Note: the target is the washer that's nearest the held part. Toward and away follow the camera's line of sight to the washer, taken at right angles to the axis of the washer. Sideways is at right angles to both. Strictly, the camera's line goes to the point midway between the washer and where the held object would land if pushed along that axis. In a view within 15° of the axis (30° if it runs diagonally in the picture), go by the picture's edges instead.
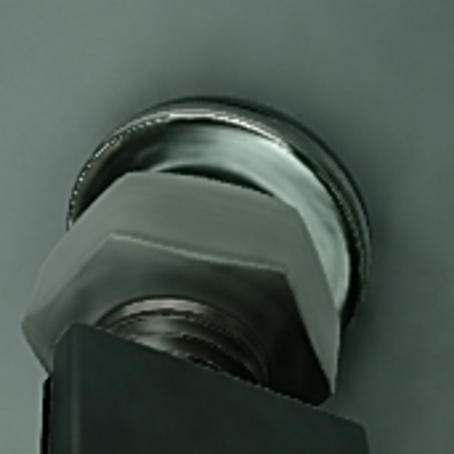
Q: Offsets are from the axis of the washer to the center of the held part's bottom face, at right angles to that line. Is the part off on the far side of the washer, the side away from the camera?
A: No
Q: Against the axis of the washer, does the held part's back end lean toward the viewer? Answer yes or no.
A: no
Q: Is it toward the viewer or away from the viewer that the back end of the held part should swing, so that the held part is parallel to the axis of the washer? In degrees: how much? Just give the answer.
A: toward, 4°
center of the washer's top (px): (207, 263)
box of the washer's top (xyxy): [63, 112, 362, 386]
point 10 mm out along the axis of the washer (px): (182, 310)
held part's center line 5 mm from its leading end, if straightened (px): (179, 313)
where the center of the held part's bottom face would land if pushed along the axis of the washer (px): (215, 247)
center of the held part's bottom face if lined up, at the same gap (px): (185, 304)
